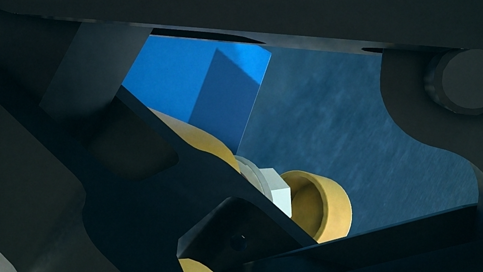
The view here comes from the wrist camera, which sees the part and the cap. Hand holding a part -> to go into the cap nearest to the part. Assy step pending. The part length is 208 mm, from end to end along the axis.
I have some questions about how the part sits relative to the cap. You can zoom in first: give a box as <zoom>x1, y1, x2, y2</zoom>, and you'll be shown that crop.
<zoom>220, 132, 360, 272</zoom>
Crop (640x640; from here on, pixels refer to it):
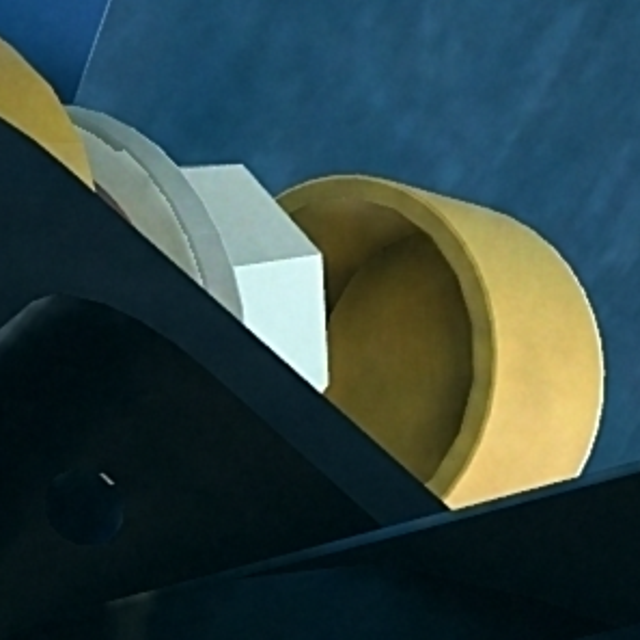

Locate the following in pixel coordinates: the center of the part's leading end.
[199, 315]

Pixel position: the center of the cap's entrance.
[332, 359]

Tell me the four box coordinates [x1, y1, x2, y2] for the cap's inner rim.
[204, 198, 472, 526]

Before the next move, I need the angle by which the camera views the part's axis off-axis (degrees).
37°

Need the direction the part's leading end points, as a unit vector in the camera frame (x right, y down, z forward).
[0.63, 0.01, 0.77]

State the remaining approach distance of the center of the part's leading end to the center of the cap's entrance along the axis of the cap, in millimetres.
13.1 mm

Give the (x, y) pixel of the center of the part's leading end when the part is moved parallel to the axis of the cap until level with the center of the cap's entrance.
[298, 333]

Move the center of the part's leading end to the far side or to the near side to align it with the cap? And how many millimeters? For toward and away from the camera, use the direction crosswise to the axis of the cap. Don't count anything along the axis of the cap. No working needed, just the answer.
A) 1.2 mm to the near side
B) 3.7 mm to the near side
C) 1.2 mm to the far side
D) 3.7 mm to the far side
B

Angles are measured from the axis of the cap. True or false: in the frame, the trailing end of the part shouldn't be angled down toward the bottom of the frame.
True

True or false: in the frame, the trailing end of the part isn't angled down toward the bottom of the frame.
False

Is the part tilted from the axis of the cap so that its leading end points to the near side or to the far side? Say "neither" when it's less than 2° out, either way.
Far side

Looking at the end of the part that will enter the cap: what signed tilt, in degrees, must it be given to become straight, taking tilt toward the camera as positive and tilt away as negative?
3°
